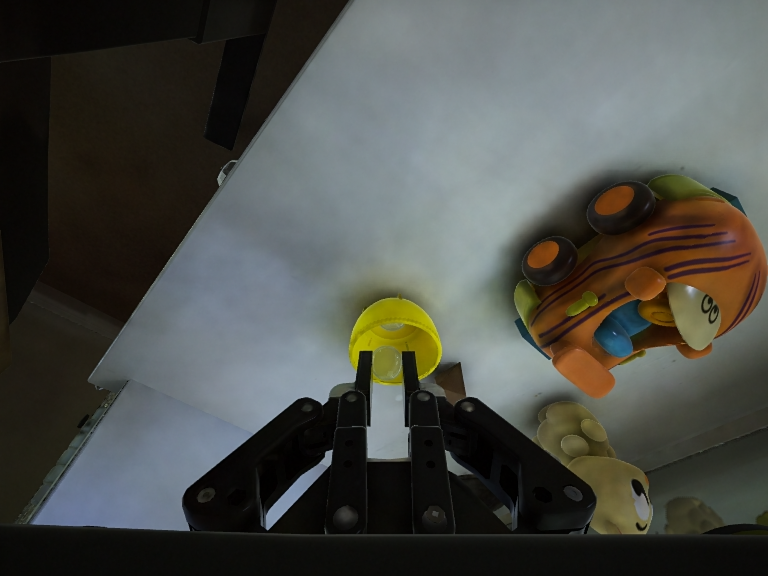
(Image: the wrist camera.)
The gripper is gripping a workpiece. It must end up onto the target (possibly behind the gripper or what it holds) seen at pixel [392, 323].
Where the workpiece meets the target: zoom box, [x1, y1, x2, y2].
[340, 280, 450, 390]
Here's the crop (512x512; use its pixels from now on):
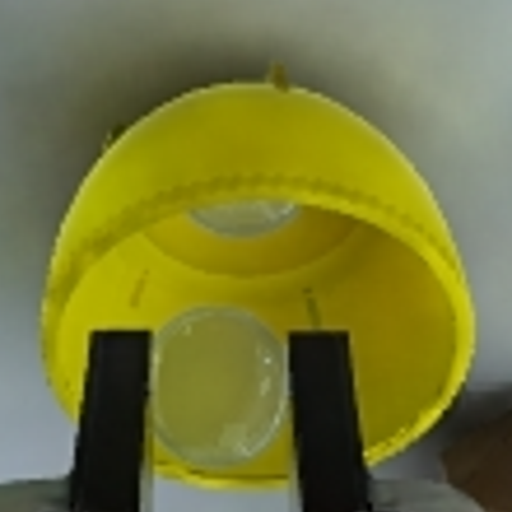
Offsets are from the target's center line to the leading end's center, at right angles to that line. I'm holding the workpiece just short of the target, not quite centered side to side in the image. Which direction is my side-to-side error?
Leftward.
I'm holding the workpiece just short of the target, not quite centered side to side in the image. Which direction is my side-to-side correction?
Rightward.
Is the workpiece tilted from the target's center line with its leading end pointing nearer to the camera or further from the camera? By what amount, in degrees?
further, 26°
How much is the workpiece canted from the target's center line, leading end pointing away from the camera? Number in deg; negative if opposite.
26
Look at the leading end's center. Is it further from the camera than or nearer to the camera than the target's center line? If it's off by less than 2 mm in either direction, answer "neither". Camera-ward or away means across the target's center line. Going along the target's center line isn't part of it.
nearer
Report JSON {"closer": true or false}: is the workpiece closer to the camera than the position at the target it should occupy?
{"closer": true}
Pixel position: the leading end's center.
(214, 379)
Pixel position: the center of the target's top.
(243, 204)
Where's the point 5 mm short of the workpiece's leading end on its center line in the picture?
(215, 394)
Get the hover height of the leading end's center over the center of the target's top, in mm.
39.5 mm
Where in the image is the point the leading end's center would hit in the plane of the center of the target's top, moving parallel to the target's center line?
(209, 170)
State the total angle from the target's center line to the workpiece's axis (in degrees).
26°
